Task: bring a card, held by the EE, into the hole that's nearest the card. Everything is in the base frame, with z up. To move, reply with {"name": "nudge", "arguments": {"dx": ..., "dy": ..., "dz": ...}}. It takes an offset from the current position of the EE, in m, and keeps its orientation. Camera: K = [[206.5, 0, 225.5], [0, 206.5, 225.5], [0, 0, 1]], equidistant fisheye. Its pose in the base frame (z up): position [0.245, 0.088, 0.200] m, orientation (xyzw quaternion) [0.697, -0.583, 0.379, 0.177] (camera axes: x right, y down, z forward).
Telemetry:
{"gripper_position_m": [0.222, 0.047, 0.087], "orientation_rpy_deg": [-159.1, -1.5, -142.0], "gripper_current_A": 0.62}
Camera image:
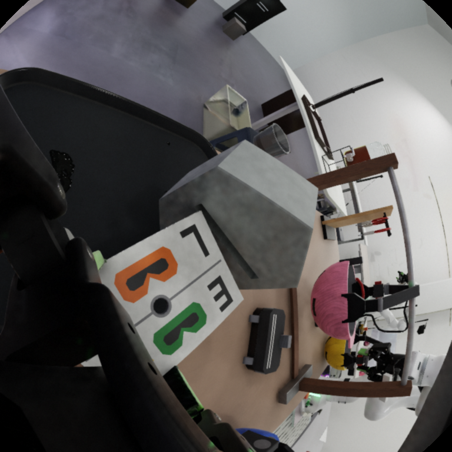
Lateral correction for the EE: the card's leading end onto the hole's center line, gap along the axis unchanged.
{"name": "nudge", "arguments": {"dx": 0.000, "dy": 0.000, "dz": 0.000}}
